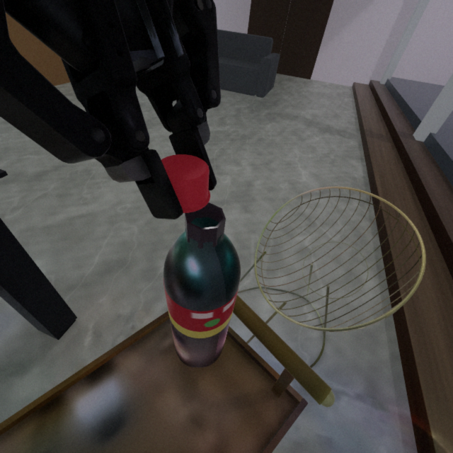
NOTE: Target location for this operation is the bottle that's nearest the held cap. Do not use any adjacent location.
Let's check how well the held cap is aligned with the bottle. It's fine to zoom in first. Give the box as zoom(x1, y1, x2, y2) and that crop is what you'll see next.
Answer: zoom(110, 110, 240, 240)
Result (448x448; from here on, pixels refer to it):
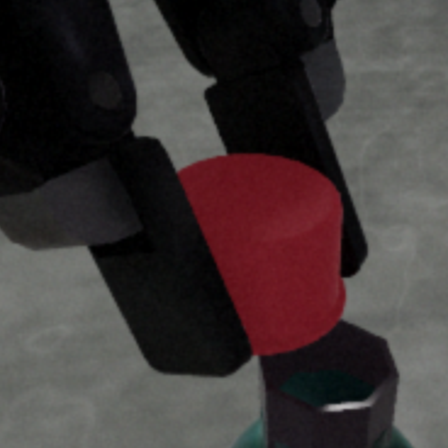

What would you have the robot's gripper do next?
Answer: Shift the held cap 13.1 mm right and 9.3 mm toward the camera. Then slide it straight on.

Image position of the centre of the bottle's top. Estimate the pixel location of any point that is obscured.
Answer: (327, 362)

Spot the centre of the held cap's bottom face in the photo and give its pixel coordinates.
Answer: (255, 297)

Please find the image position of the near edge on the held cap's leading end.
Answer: (252, 357)

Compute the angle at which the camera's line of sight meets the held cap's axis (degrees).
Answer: 53°

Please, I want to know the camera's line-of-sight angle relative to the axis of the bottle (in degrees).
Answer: 49°

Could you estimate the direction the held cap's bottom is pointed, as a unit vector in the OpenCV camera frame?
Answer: [-0.09, 0.71, 0.70]

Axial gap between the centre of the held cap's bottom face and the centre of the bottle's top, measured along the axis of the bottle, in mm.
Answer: 7.6 mm

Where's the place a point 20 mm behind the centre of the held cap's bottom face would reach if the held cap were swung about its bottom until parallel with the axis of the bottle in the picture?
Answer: (251, 198)

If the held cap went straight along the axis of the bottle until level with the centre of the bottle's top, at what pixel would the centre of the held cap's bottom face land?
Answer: (256, 329)

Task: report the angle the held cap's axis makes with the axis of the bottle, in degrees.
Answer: 1°
